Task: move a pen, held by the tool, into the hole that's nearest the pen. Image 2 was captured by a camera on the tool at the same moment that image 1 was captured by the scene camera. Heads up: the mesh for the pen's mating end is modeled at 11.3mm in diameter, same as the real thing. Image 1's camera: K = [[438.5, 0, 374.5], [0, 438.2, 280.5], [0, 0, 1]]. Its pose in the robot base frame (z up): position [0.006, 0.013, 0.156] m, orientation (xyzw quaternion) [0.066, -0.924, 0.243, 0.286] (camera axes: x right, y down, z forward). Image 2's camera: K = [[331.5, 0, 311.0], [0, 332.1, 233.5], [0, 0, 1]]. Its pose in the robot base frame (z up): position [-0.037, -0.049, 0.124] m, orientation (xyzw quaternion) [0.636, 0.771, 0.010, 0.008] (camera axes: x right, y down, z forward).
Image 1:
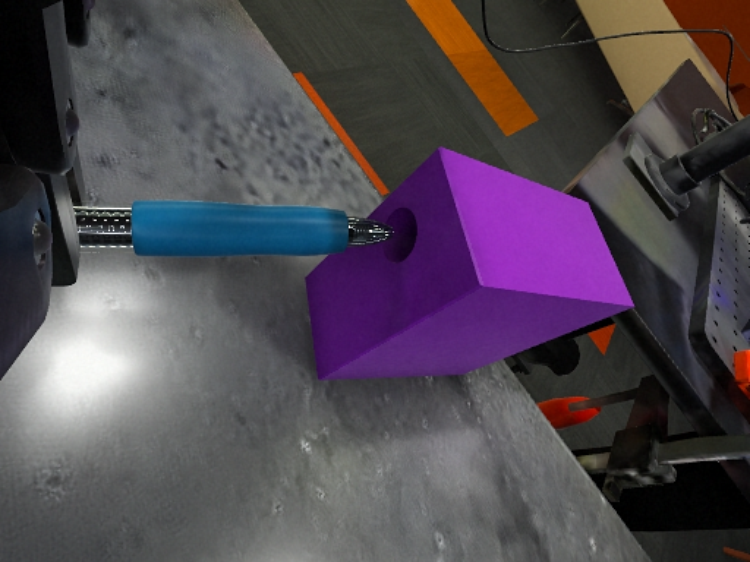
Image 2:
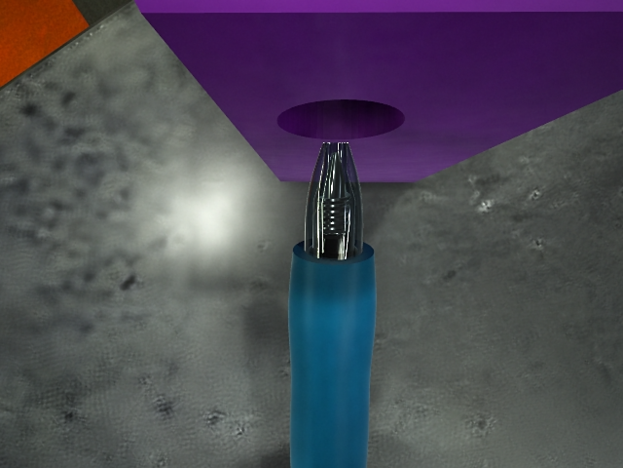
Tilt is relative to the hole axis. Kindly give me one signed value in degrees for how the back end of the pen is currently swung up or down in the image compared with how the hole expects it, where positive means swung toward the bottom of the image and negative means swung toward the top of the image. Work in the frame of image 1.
+10°

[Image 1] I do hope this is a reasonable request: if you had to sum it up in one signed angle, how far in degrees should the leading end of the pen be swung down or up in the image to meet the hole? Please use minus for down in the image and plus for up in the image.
-10°

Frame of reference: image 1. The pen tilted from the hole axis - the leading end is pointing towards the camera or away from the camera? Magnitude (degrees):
Towards, 12°

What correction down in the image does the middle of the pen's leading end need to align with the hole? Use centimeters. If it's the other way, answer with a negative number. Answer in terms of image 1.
0.03

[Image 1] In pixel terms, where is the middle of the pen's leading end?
x=391, y=232

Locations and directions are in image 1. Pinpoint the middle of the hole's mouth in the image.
x=398, y=235

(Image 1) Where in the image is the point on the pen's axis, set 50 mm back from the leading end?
x=159, y=228

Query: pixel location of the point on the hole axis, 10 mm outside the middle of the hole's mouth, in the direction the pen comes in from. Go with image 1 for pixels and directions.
x=364, y=228

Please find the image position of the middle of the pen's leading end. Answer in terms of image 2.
x=335, y=142

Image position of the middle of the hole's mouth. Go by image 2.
x=339, y=123

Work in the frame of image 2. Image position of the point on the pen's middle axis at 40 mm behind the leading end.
x=330, y=430

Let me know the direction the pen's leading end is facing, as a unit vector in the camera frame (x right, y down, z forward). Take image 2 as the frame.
[0.00, -0.96, -0.29]

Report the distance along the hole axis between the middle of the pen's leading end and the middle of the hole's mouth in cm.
0.21 cm

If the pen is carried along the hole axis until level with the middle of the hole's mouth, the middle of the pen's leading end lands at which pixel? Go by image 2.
x=335, y=123

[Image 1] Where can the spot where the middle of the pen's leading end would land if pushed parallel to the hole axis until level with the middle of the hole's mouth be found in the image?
x=398, y=233
